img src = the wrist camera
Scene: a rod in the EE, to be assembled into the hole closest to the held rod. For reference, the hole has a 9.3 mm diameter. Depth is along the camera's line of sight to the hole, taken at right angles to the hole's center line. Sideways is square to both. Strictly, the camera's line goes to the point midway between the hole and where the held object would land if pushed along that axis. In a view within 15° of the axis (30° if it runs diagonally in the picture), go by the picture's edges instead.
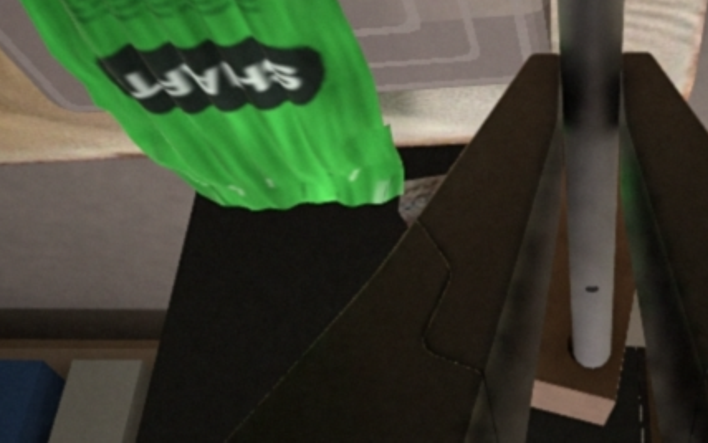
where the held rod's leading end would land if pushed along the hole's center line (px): (586, 364)
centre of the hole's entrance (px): (587, 344)
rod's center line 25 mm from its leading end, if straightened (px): (610, 305)
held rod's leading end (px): (591, 350)
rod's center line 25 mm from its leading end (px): (591, 303)
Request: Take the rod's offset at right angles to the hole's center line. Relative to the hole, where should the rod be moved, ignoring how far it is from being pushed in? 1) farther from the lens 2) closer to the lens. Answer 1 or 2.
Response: 1
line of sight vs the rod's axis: 20°
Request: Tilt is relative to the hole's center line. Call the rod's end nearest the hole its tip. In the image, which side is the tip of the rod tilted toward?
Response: Right
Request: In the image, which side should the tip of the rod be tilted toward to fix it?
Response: Left
